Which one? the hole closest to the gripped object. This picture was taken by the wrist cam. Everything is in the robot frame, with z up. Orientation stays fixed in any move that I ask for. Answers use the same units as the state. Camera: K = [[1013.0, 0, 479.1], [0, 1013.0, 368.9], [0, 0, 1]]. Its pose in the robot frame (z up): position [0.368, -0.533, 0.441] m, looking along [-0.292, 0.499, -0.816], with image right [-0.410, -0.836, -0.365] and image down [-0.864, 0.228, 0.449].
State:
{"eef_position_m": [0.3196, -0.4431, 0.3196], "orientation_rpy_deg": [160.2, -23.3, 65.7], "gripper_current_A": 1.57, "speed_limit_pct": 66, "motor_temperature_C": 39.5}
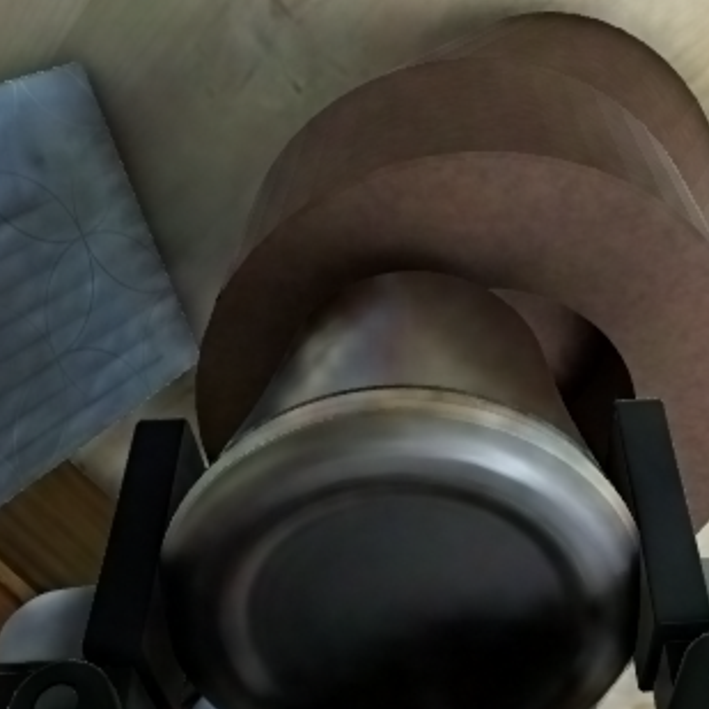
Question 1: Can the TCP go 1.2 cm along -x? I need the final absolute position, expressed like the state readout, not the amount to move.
[0.3076, -0.4431, 0.3196]
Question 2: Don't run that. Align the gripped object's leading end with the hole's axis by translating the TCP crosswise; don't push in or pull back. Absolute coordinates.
[0.2996, -0.4459, 0.3135]
